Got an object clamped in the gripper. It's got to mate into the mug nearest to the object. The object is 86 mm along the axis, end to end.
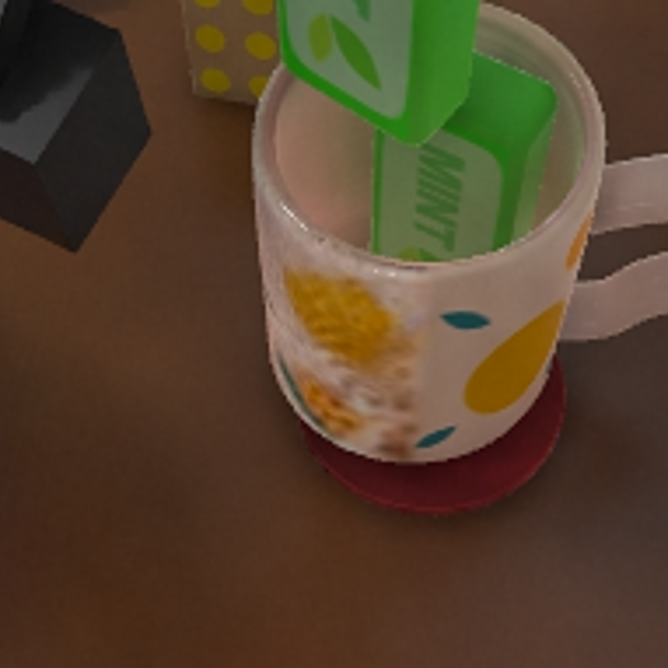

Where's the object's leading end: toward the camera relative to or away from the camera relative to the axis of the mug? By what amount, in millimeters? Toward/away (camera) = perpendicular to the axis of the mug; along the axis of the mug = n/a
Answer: 7.2 mm away

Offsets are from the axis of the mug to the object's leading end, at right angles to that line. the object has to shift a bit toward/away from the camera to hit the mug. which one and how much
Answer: toward, 7.2 mm

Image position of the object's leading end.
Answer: (373, 87)

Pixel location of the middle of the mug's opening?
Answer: (429, 127)

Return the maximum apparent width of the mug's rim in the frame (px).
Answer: 319

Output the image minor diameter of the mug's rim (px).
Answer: 257

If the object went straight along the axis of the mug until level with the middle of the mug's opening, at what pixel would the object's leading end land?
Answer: (372, 103)
